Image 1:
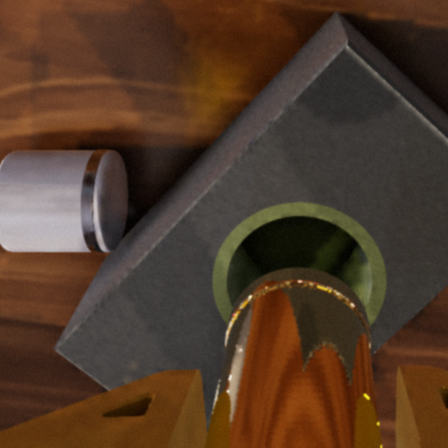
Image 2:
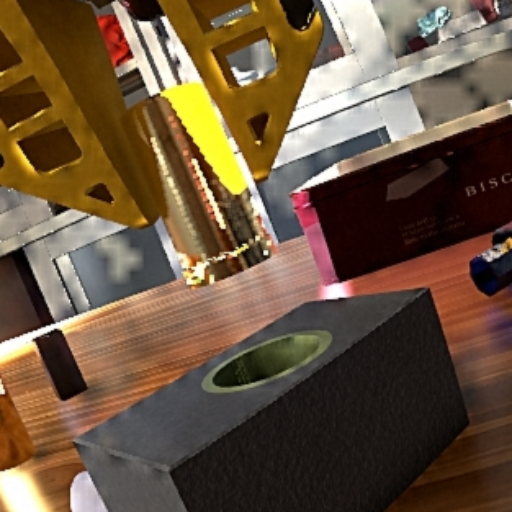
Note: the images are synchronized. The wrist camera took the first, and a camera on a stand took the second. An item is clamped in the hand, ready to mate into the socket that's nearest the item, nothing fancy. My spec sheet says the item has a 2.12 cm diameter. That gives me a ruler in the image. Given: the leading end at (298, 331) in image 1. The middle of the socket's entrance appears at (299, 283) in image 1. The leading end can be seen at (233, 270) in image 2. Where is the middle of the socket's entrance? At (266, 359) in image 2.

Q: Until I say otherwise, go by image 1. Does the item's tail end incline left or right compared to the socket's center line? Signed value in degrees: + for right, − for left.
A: -1
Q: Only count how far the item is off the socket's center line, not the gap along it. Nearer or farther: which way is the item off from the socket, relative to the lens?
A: Nearer
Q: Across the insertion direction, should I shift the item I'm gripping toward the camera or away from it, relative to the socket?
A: I should shift it away from the camera.
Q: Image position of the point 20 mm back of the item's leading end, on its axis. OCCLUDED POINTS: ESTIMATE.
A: (295, 420)
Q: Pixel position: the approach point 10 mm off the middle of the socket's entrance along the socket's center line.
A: (299, 313)
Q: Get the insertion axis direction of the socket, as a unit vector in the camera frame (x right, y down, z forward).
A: [0.00, -0.26, 0.97]
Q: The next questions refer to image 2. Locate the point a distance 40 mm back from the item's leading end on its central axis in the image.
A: (163, 105)
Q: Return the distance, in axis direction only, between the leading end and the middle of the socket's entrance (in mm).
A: 21.1 mm
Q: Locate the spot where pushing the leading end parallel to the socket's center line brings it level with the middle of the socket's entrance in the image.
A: (267, 355)
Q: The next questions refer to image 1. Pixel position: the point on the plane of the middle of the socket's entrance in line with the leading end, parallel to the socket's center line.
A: (298, 265)
